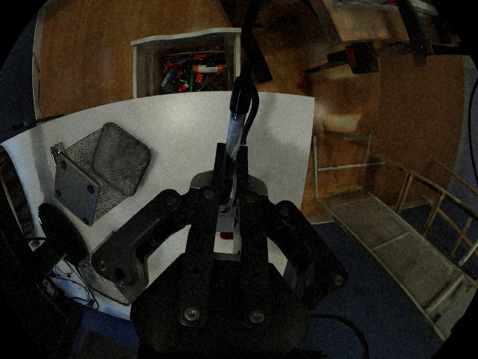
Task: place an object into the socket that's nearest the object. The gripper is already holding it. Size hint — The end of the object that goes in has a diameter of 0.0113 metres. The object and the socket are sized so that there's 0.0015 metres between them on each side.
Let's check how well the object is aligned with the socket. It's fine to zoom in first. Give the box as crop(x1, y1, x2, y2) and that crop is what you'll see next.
crop(150, 160, 250, 260)
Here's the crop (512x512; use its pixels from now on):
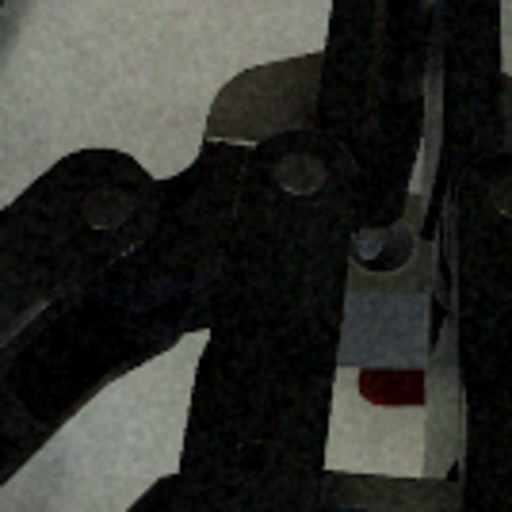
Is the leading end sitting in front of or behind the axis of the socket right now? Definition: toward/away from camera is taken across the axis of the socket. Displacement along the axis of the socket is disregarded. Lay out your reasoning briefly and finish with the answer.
Leading end at x=367, y=251, socket at x=380, y=242
Gap along the axis ≈ 5.2 mm
Pushed straight in, it lands at x=366, y=262
Its miss has a component of 22.3 px toward the viewer
Scale that way ≈ 4.1 px/mm
Offset = 22.3 / 4.1 = 5.4 mm
Answer: In front
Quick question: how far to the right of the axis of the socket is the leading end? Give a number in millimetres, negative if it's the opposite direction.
-2.3
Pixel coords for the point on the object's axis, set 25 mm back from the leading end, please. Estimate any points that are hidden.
x=378, y=187
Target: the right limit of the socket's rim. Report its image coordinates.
x=413, y=248
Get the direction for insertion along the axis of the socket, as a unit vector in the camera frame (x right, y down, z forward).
[-0.15, 0.61, 0.78]
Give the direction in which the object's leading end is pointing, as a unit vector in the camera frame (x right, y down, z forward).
[-0.15, 0.60, 0.78]
